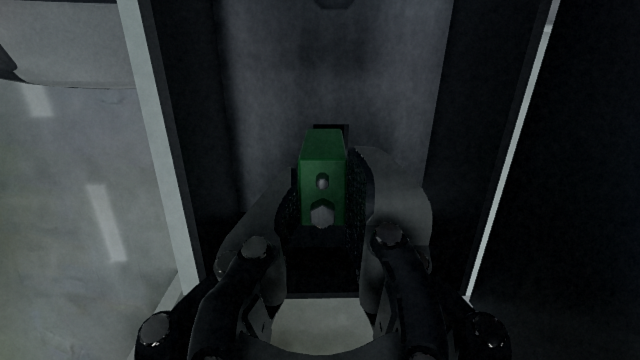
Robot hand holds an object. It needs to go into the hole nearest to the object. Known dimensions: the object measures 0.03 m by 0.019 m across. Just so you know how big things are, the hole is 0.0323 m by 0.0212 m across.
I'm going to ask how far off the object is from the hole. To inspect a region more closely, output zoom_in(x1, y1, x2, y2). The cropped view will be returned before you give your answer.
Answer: zoom_in(240, 100, 370, 230)
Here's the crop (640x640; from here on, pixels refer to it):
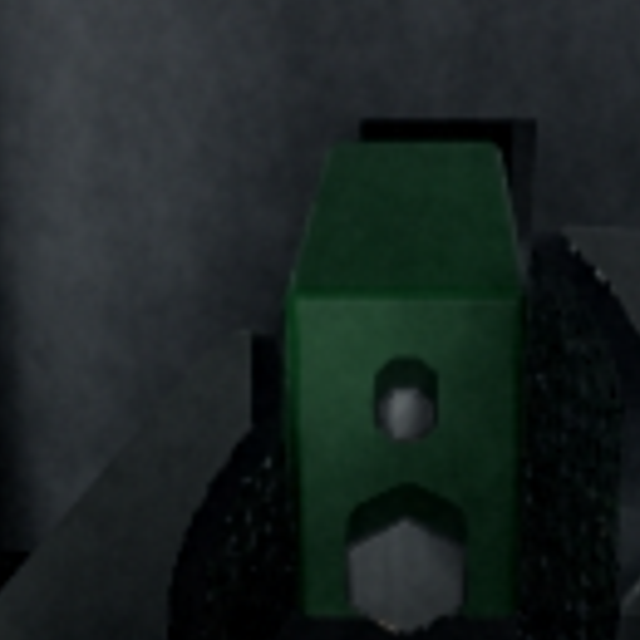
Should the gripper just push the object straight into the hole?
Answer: Not yet. Tilt the object's back end 3° to the right, pivoting on its leading end. Shift the object 4.1 mm to the right and 3.3 mm away from the viewer. Then guide it straight in.
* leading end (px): [414, 270]
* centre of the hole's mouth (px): [445, 247]
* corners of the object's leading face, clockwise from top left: [326, 139], [500, 138], [495, 392], [333, 392]
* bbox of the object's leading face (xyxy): [326, 138, 500, 392]
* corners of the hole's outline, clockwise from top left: [359, 118], [537, 118], [525, 366], [359, 367]
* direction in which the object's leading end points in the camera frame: [0.02, -0.40, 0.92]
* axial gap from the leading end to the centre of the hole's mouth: 15.3 mm
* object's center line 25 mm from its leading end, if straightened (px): [424, 358]
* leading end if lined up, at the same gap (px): [453, 291]
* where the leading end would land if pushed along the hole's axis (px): [408, 227]
